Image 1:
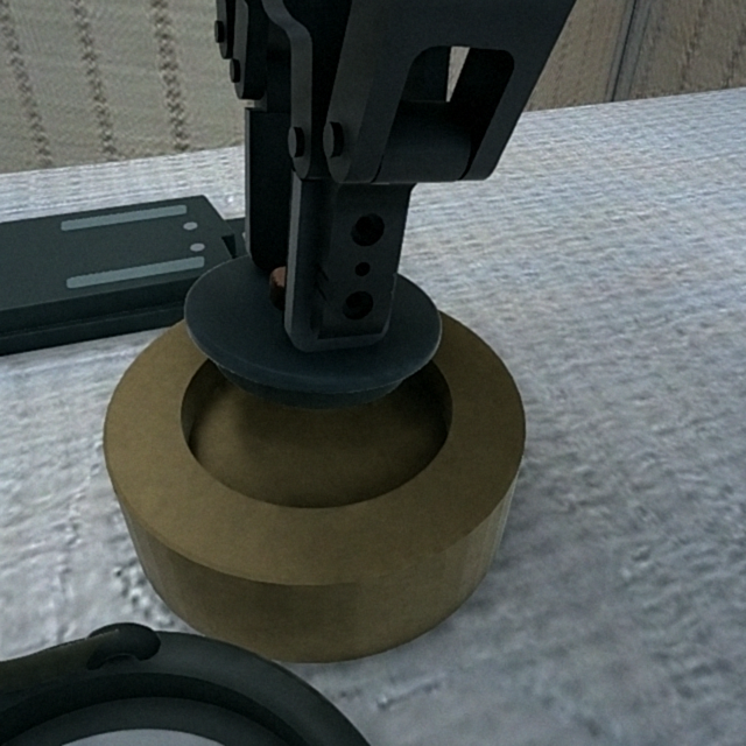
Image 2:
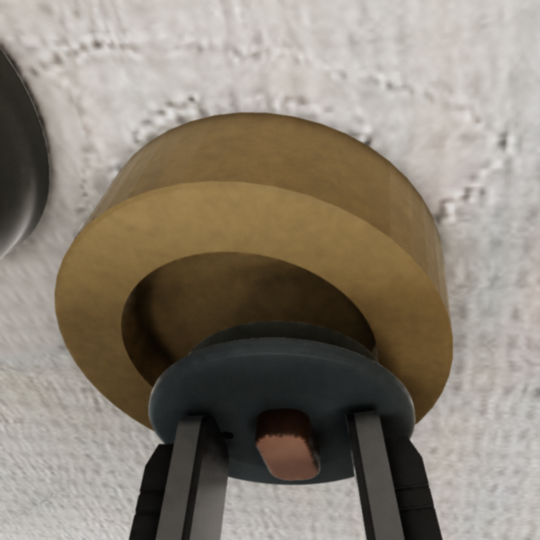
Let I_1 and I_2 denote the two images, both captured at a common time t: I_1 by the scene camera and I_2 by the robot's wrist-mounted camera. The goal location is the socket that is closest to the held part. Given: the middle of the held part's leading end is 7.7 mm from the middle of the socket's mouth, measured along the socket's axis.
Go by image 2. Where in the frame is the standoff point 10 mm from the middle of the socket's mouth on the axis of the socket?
[239, 384]
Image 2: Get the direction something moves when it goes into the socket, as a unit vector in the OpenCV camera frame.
[0.15, -0.64, 0.76]
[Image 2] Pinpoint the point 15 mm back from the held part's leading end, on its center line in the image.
[279, 439]
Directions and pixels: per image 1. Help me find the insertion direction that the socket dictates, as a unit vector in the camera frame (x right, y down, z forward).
[-0.03, 0.75, 0.67]
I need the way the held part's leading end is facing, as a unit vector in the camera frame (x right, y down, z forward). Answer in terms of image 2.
[0.05, -0.73, 0.68]
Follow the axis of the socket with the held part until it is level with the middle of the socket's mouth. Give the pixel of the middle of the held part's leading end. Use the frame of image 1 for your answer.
[313, 371]
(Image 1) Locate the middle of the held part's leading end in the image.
[312, 348]
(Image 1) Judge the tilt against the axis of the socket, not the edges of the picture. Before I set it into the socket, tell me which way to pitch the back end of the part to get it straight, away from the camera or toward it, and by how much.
Toward the camera by 6°
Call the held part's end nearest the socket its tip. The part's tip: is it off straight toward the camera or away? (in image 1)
Toward, by 6°.
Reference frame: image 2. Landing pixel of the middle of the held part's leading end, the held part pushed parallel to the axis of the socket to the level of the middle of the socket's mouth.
[286, 359]
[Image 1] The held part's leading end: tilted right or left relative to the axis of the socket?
Left
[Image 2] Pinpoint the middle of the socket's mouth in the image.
[246, 353]
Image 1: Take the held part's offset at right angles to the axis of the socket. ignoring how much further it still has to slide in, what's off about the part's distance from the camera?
it's too far
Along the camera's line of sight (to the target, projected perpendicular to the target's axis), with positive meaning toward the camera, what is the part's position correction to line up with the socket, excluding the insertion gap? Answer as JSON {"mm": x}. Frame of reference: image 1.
{"mm": 10.2}
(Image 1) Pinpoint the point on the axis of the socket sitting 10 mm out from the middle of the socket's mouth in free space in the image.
[317, 368]
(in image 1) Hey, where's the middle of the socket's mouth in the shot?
[318, 399]
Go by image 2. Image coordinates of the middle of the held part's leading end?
[282, 382]
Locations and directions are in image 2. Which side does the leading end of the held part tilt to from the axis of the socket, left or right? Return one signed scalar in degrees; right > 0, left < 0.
-6
